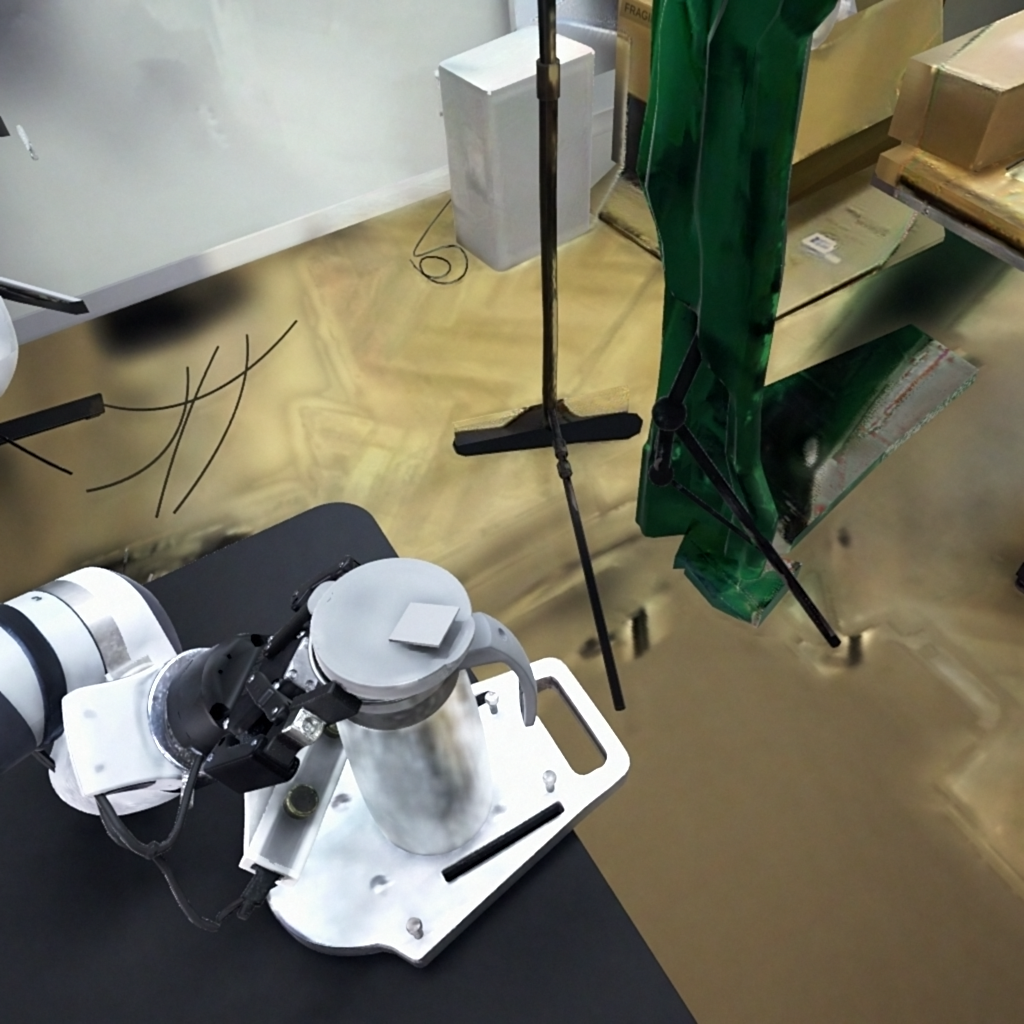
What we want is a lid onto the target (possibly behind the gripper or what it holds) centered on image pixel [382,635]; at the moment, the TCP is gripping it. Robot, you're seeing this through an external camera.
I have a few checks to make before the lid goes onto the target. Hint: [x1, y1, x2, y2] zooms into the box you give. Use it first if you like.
[200, 500, 500, 800]
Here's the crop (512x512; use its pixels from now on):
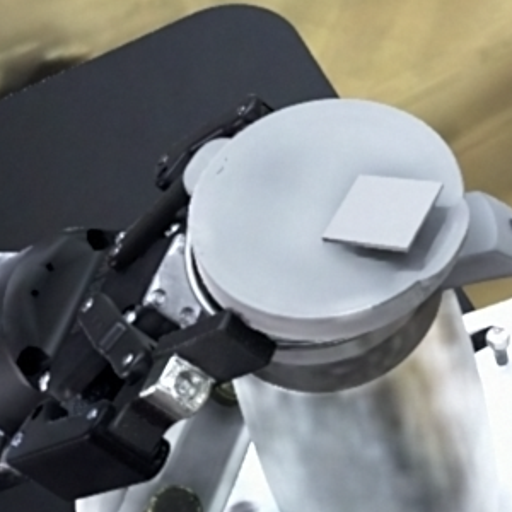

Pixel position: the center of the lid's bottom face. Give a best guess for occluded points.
[331, 225]

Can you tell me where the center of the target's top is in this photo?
[312, 231]

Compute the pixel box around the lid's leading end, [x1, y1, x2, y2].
[195, 121, 467, 342]

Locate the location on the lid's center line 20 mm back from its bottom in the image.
[323, 186]

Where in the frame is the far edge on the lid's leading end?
[300, 127]

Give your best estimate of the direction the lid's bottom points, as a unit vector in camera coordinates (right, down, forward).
[0.02, 0.70, 0.72]

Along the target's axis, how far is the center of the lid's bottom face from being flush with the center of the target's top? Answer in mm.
4.5 mm

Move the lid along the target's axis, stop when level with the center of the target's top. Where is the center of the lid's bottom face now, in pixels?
[333, 232]

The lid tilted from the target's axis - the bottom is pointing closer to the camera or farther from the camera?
Closer

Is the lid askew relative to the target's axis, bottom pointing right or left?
Left

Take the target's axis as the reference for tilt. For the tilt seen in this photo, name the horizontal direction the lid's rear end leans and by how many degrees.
Right, 3°

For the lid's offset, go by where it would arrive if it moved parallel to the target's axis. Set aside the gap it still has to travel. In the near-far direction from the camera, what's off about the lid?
It's too near the camera.

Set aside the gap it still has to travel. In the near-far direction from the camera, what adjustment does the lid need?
Move it farther from the camera.

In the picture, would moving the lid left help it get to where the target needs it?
Yes
